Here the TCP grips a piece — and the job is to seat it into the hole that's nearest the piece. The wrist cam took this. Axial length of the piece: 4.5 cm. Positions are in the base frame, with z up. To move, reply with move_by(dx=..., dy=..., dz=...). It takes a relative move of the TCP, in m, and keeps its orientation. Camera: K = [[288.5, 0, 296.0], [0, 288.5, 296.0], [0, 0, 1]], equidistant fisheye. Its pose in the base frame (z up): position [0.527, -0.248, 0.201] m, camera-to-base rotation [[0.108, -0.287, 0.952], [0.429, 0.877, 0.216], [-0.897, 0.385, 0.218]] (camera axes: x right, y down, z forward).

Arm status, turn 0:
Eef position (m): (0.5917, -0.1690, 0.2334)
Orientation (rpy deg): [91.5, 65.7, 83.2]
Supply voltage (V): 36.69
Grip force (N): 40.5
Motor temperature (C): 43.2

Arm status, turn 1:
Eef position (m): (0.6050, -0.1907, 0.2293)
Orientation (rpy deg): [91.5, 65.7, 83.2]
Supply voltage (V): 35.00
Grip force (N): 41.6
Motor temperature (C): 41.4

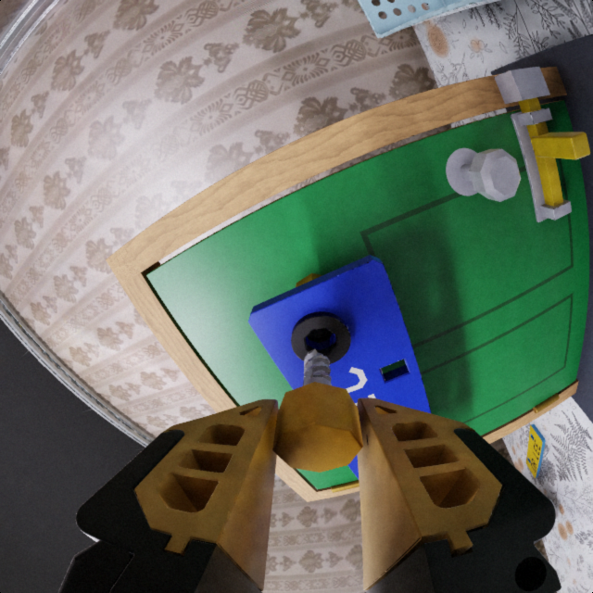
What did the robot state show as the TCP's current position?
(0.6050, -0.1907, 0.2293)

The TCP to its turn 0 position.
move_by(dx=-0.0133, dy=0.0217, dz=0.0041)

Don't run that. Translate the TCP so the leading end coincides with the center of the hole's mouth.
move_by(dx=0.0018, dy=-0.0050, dz=-0.0039)
